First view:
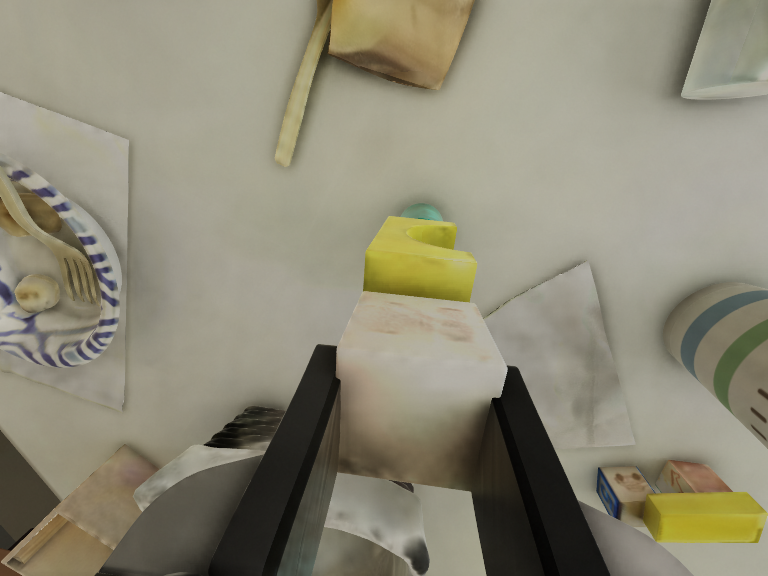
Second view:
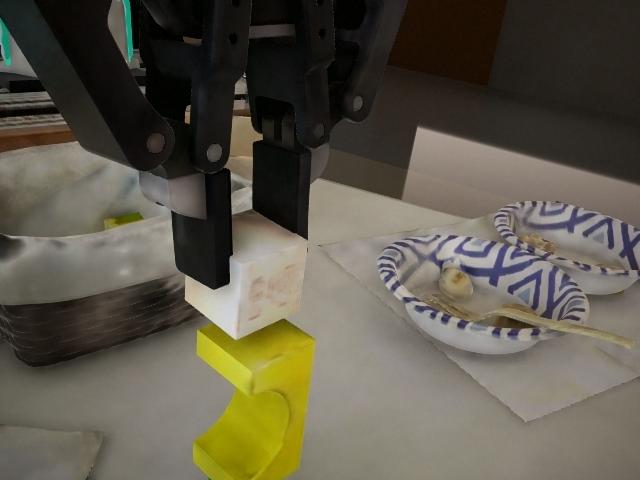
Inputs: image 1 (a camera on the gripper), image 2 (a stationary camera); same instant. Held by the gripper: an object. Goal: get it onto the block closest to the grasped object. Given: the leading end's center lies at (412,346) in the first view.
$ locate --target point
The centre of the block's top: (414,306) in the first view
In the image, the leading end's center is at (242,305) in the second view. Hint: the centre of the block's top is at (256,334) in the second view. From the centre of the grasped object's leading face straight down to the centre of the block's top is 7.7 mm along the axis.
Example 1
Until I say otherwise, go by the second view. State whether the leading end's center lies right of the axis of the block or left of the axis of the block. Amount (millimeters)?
5.8 mm left
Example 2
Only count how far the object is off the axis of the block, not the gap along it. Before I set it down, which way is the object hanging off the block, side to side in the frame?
Left
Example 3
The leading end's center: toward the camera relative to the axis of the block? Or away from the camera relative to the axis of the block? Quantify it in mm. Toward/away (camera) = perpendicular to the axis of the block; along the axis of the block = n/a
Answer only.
5.5 mm away
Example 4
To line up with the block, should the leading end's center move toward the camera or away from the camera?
toward
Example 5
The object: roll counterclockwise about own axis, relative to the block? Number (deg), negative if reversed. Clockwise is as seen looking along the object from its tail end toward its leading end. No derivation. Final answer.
0.4
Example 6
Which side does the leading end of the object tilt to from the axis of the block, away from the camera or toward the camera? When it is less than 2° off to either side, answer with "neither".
away
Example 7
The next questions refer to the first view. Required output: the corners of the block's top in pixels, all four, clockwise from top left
(365,248), (478,261), (458,358), (359,344)
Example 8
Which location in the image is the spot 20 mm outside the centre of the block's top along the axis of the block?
(412,344)
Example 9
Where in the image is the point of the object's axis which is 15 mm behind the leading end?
(411,380)
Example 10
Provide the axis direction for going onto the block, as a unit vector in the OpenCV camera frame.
[0.11, -0.36, 0.92]
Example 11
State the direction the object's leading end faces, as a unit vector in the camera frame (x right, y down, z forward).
[0.09, -0.33, 0.94]
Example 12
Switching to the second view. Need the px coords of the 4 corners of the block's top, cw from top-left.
(196,329), (261,302), (317,339), (251,372)
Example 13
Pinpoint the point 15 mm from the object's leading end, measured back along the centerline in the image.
(245,268)
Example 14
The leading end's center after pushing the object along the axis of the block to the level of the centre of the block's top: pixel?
(240,324)
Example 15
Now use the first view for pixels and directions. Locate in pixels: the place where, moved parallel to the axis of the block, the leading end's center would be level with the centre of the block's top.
(413,331)
